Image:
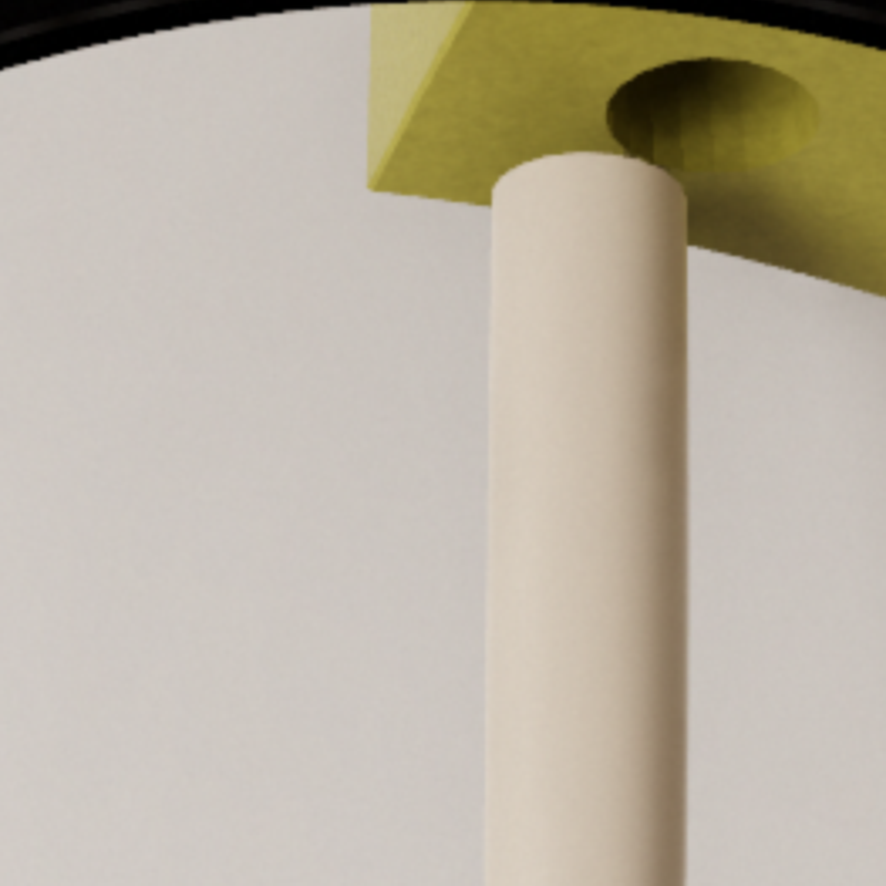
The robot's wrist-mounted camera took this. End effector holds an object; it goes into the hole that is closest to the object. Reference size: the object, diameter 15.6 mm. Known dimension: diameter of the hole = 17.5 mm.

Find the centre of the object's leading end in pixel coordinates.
(588, 198)
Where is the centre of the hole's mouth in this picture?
(712, 117)
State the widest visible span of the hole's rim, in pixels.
215 px
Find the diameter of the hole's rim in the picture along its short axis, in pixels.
114 px
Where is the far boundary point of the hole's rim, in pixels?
(712, 172)
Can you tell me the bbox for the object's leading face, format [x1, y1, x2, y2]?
[492, 152, 685, 241]
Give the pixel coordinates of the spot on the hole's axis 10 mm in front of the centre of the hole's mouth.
(719, 200)
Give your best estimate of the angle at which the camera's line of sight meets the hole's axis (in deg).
51°
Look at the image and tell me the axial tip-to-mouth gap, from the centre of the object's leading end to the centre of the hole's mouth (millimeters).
9 mm
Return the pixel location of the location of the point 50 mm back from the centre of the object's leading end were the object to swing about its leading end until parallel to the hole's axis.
(603, 709)
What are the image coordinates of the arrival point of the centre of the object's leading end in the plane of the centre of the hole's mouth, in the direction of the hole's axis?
(585, 128)
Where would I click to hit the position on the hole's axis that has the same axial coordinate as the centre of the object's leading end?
(718, 188)
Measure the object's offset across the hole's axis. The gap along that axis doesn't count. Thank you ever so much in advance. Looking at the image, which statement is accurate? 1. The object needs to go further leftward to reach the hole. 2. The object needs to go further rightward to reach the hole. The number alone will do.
2
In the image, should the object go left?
No
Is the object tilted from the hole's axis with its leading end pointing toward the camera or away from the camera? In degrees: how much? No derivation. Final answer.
Toward, 4°
